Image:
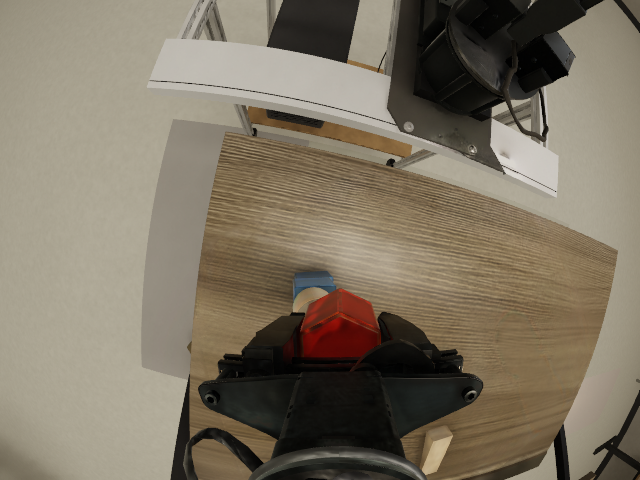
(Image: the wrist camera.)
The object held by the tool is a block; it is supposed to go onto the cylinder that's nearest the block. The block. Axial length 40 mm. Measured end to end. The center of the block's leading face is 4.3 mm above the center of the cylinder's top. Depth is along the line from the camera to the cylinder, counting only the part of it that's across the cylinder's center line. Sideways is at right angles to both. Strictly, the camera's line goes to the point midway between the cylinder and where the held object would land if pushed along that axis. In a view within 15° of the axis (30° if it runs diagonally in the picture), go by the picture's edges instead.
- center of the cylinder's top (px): x=318, y=321
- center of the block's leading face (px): x=339, y=319
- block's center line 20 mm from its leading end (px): x=340, y=334
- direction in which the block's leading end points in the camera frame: [0.06, -0.12, 0.99]
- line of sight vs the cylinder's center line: 21.1 degrees
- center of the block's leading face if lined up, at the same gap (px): x=319, y=324
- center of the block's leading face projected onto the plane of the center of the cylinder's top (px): x=338, y=317
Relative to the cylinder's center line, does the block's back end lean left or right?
left
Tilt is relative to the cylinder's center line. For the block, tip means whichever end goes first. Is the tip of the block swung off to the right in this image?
Yes.
